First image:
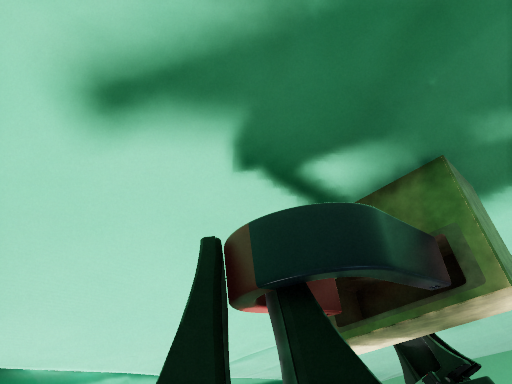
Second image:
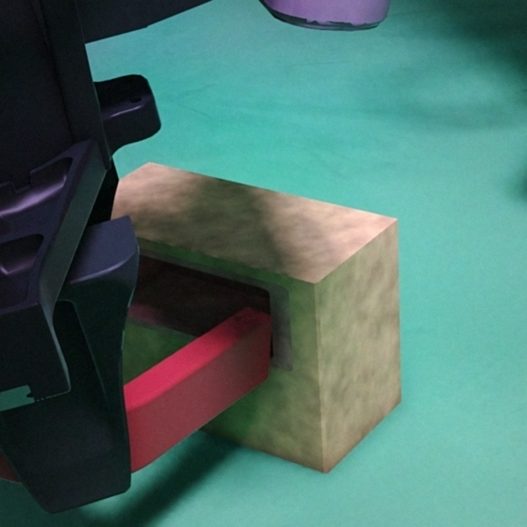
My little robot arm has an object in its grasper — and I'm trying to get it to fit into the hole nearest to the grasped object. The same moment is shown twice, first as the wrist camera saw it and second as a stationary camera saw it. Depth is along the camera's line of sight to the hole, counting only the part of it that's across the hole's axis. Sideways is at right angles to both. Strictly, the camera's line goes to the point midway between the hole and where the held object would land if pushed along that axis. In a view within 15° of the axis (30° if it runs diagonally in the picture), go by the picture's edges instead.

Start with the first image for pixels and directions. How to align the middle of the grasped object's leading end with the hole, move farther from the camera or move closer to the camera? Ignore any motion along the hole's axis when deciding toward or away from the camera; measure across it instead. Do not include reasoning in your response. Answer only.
Closer

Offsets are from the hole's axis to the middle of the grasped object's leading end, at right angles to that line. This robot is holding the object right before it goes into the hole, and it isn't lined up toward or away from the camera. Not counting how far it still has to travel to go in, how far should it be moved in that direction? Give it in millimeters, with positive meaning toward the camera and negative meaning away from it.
+3.4 mm

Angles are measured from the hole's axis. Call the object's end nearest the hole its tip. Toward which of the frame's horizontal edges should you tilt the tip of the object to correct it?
Toward the bottom edge

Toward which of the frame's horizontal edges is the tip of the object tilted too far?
Toward the top edge

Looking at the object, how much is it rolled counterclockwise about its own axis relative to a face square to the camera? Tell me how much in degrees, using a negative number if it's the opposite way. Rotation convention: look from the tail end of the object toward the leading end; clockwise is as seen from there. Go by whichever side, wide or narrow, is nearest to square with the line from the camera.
26

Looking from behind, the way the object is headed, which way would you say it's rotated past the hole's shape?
Clockwise.

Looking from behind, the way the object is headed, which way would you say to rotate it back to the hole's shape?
Counterclockwise.

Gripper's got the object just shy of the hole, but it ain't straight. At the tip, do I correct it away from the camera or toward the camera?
Toward

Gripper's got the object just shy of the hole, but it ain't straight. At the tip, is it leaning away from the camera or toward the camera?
Away
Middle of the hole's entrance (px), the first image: (387,283)
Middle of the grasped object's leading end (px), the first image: (377,279)
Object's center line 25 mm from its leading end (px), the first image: (348,273)
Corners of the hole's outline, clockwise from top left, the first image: (326,283), (443,232), (468,283), (337,328)
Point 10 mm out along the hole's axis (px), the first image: (376,279)
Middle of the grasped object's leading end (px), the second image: (184,314)
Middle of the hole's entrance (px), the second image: (183,300)
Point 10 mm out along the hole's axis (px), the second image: (161,315)
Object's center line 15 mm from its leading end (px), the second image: (151,334)
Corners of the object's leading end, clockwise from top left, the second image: (103,251), (273,315), (268,380), (102,313)
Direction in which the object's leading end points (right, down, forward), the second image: [0.56, -0.34, 0.76]
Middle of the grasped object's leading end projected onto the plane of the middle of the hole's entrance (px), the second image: (191,308)
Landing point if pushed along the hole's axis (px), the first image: (380,280)
